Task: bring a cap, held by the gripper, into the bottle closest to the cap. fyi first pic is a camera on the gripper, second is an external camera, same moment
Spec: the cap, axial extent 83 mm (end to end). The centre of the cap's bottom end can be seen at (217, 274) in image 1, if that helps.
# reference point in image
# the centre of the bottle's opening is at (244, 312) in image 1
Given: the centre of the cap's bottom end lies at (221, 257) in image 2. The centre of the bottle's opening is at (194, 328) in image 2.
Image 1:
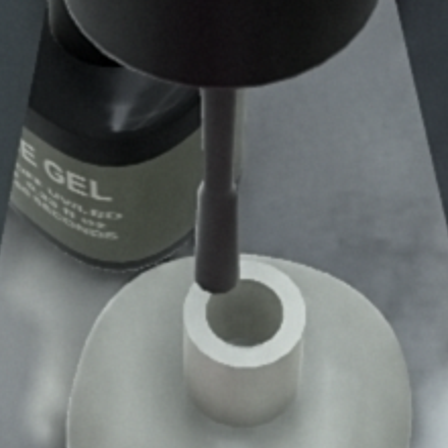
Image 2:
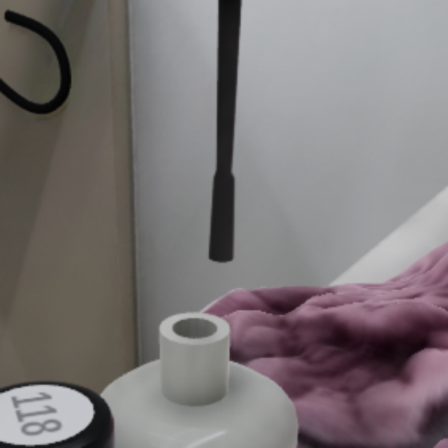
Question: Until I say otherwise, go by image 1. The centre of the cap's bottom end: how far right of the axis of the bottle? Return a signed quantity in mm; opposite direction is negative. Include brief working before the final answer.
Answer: Bottom at (217, 274), bottle at (244, 312)
Gap along the axis ≈ 11.2 mm
Pushed straight in, it lands at (215, 343)
Its miss has a component of 28.2 px left
Scale that way ≈ 11.08 px/mm
Offset = 28.2 / 11.08 = 2.5 mm
Final answer: -2.5
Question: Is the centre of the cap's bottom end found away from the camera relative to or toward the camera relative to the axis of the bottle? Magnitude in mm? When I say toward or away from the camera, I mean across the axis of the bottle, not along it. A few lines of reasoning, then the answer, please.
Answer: Image 1: bottom at (217, 274), bottle at (244, 312)
Image 2: bottom at (221, 257), bottle at (194, 328)
Let g be the gap along the axis, d the offset away from image 1's camera, and s the offset to the right in image 1
s ≈ -2.5 mm
In image 1 it looks 3.0 mm out along the axis: 0.52 g + 0.85 d + 0.01 s = 3.0
In image 2 it looks 10.7 mm out along the axis: 0.89 g - 0.37 d + 0.24 s = 10.7
Solving: g = 11.3 mm, d = -3.4 mm
Final answer: Toward, 3.4 mm
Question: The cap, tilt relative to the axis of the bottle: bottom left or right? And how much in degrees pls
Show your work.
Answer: Bottom at (217, 274)
30 mm back along its center line: (220, 45)
If it were straight, that would be at (222, 44)
The difference has a component of 2.3 px left
At about 13.83 px/mm, that's 2.3 / 13.83 = 0.2 mm
Its top leans asin(0.2 / 30) = 0° that way
Final answer: 0°
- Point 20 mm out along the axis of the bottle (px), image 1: (250, 182)
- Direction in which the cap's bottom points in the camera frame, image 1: [0.00, 0.70, 0.71]
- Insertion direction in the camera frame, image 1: [-0.01, 0.70, 0.71]
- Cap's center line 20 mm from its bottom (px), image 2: (225, 119)
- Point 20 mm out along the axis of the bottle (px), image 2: (196, 202)
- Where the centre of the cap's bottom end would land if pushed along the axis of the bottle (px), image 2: (219, 324)
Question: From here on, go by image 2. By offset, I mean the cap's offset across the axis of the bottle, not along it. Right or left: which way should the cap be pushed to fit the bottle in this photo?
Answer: It should be pushed to the left.
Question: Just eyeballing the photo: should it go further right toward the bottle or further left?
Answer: It should go further left.
